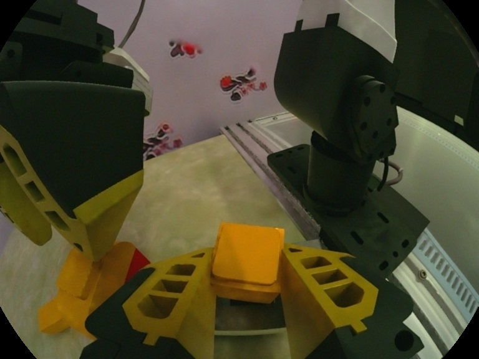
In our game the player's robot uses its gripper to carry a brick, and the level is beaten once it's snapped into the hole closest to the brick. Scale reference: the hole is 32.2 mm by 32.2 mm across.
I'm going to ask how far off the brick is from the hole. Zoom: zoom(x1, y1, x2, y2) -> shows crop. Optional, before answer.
zoom(180, 230, 290, 340)
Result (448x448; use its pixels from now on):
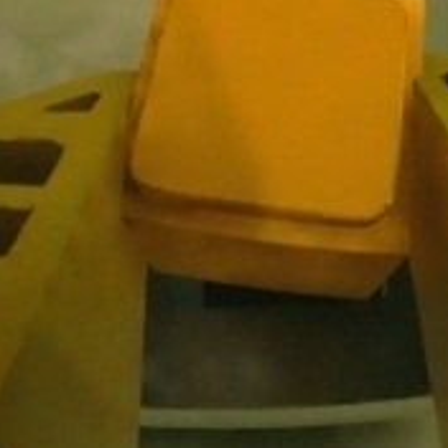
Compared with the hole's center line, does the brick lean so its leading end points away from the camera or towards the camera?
away
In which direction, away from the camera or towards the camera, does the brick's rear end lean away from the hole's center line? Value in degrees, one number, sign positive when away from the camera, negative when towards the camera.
-8
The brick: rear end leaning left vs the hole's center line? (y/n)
no
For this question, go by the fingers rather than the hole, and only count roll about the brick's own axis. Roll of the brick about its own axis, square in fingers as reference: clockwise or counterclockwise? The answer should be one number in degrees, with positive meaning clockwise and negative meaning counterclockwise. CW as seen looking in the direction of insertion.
11
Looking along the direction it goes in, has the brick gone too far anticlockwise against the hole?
No
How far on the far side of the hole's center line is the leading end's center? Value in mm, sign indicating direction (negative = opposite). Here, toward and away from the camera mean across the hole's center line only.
1.3
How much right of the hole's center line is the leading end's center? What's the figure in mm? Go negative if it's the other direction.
1.1
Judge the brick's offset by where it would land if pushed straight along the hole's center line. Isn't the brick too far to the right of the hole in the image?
Yes
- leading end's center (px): [276, 191]
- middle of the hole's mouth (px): [275, 210]
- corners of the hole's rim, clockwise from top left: [178, 129], [368, 113], [387, 296], [170, 308]
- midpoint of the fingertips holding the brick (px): [270, 94]
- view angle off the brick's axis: 15°
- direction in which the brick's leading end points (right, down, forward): [0.04, 0.71, 0.71]
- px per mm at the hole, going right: 6.4
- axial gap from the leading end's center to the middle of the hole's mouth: 4.7 mm
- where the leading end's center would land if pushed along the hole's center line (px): [279, 201]
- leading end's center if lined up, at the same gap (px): [271, 200]
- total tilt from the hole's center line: 9°
